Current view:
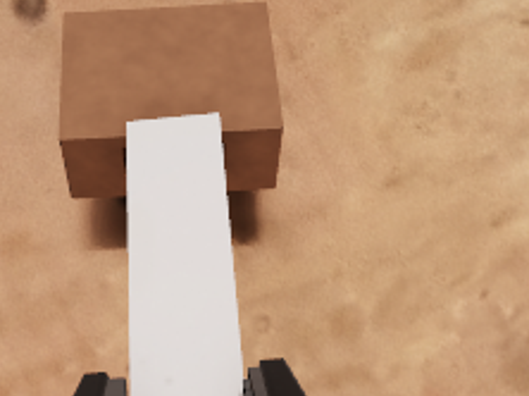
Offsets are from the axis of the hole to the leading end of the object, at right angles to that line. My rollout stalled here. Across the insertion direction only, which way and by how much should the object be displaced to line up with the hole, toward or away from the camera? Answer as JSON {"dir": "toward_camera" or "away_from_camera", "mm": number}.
{"dir": "away_from_camera", "mm": 15.0}

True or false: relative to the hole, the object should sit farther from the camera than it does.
True

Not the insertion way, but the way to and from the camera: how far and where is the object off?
15.0 mm too close to the camera
